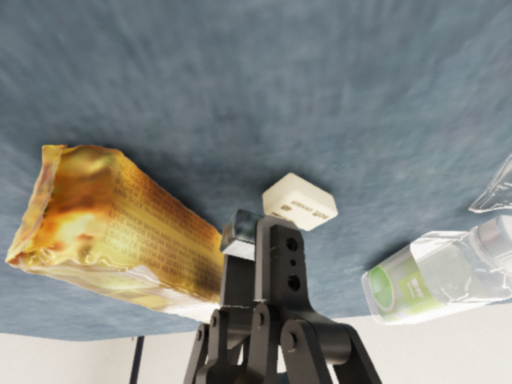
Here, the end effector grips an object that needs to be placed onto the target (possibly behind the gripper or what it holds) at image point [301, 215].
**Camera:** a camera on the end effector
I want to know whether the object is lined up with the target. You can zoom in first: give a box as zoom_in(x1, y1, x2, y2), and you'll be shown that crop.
zoom_in(130, 50, 400, 320)
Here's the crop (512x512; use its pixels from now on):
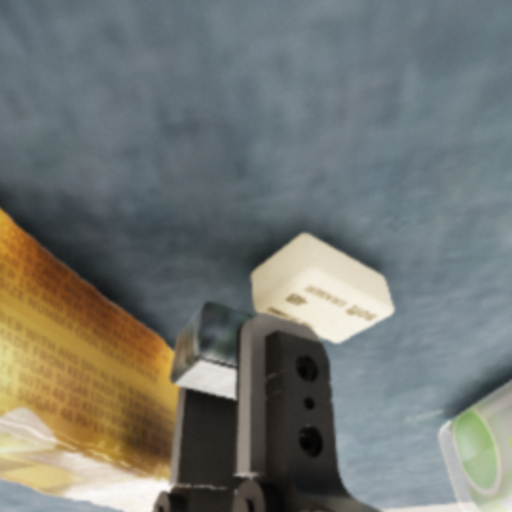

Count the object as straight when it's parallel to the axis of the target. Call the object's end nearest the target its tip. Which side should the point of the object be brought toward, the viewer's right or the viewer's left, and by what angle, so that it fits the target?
The viewer's left, 10°

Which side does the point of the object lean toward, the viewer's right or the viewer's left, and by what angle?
The viewer's right, 10°

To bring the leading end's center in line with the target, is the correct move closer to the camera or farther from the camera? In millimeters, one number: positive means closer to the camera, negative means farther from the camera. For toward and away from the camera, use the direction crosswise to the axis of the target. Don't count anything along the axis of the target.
-8.1

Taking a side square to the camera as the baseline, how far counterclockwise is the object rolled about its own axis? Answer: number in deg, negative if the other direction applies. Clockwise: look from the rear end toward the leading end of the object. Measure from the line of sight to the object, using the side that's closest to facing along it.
-22

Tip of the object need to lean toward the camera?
No

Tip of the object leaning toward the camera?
Yes

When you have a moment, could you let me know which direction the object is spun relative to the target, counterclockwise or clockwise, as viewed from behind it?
Counterclockwise

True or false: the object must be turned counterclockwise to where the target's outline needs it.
False
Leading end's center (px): (247, 332)
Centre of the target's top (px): (326, 313)
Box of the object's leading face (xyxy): [177, 296, 323, 361]
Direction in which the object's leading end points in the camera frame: [0.11, -0.83, 0.55]
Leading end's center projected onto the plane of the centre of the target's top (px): (245, 309)
